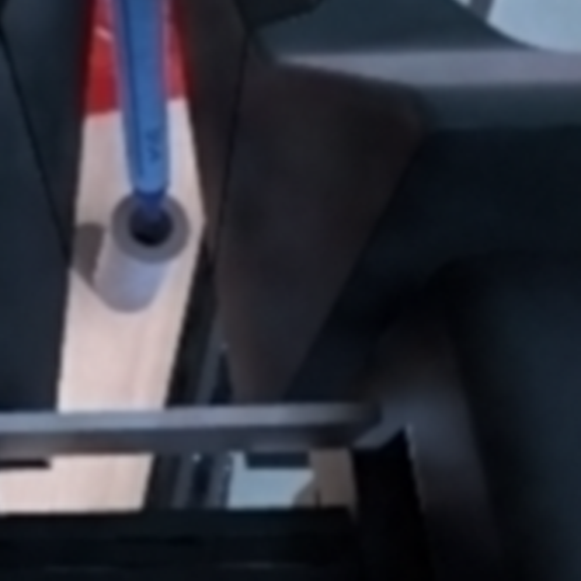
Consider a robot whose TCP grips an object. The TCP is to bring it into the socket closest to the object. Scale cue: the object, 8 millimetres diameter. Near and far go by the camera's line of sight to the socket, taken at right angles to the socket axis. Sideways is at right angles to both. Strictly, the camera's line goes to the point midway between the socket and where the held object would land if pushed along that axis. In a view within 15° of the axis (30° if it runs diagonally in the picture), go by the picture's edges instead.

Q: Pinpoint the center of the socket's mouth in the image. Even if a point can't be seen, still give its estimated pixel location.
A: (150, 225)

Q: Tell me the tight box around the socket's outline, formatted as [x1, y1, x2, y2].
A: [127, 203, 173, 247]

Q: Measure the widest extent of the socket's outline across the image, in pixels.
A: 47 px

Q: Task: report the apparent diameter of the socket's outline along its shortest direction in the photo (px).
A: 43 px

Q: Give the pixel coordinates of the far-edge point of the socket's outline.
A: (158, 205)

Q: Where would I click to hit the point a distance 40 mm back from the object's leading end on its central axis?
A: (141, 70)

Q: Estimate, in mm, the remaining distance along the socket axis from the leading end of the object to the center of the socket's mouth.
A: 2.8 mm

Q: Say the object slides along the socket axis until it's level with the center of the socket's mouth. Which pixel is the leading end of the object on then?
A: (150, 223)

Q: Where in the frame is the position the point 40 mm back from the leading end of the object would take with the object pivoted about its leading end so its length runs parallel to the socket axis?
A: (194, 118)

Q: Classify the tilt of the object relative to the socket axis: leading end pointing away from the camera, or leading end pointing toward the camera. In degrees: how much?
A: toward, 8 degrees

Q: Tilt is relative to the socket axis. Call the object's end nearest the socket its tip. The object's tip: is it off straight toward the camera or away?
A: Toward, by 8°.

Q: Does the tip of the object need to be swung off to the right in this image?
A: No.

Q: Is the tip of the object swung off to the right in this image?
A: Yes.
